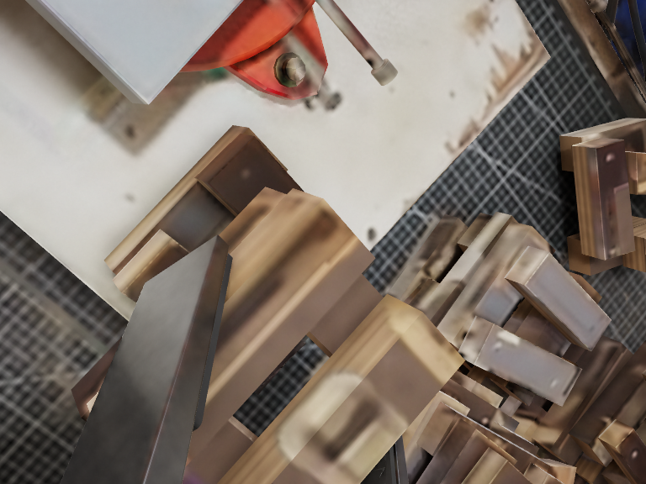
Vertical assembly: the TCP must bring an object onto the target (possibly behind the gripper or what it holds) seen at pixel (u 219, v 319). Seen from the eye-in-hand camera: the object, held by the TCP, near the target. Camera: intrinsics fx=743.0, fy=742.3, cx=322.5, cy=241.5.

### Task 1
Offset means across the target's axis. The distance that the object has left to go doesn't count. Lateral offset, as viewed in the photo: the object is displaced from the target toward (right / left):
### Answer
Left

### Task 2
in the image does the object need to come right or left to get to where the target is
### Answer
right
